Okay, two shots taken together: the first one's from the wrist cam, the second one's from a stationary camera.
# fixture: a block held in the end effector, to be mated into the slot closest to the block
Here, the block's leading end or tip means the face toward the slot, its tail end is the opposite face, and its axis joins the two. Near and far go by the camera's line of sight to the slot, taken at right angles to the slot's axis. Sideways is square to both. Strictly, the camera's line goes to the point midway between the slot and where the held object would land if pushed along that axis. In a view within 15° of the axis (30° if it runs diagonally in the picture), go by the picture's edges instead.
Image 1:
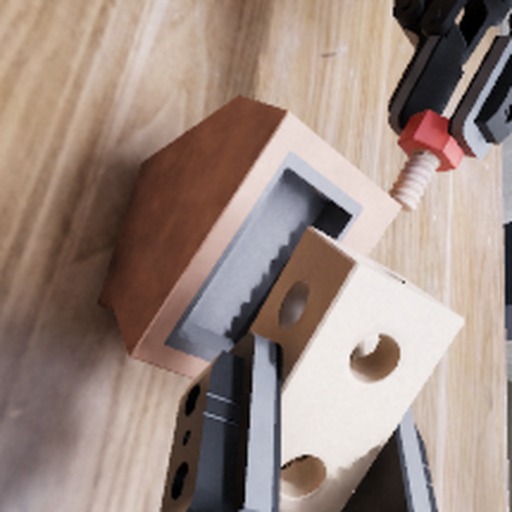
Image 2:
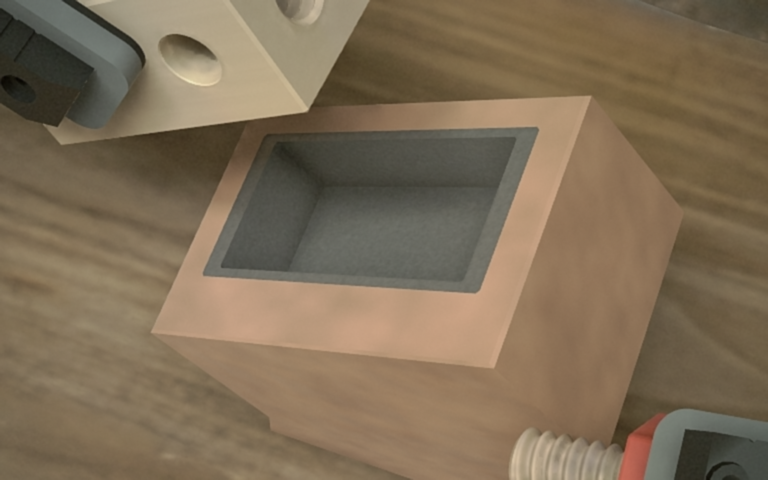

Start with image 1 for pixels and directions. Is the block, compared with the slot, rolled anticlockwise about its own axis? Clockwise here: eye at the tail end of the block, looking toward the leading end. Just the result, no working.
yes

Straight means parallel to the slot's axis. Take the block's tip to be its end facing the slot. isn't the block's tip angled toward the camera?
no

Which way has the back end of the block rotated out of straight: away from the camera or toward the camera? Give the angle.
Toward the camera, 10°

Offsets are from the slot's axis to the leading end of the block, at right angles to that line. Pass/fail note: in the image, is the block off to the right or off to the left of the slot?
Off to the left

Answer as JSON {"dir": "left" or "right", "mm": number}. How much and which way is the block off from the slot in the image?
{"dir": "left", "mm": 9.5}

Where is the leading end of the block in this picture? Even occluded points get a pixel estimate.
[295, 354]

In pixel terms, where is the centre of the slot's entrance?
[267, 273]

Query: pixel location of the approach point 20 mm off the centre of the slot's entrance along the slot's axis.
[293, 300]

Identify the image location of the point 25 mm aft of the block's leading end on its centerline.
[329, 407]

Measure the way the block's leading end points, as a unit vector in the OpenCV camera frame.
[-0.29, -0.35, 0.89]

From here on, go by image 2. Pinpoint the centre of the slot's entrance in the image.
[361, 205]

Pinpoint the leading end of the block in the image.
[212, 73]

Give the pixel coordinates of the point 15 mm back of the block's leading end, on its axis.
[165, 12]

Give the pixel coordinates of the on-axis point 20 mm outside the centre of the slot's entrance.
[300, 149]

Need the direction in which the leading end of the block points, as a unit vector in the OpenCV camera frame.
[0.49, 0.65, 0.58]

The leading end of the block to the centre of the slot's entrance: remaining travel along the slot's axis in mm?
39.1 mm

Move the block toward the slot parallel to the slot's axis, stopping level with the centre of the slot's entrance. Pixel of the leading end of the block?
[335, 187]

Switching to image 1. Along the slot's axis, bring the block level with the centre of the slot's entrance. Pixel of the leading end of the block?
[242, 291]
